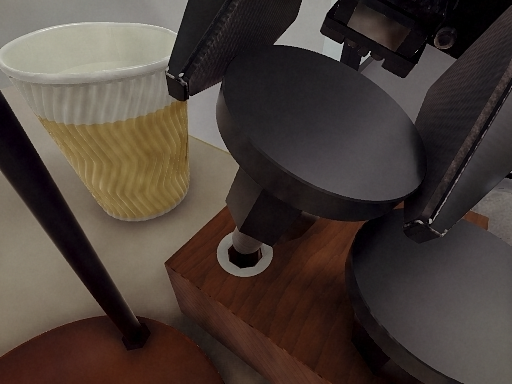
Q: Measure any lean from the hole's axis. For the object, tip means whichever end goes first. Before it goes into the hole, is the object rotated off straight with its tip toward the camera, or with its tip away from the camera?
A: It's rotated with its tip away from the camera.

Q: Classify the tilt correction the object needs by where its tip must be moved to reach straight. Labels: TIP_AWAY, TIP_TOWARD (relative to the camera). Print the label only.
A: TIP_TOWARD

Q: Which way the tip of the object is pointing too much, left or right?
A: It points too much to the left.

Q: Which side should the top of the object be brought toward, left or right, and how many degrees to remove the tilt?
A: Left, 16°

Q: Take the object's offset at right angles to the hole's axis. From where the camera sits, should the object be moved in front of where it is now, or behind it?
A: behind

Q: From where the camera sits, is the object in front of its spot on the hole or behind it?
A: in front

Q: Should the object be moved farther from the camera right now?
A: Yes
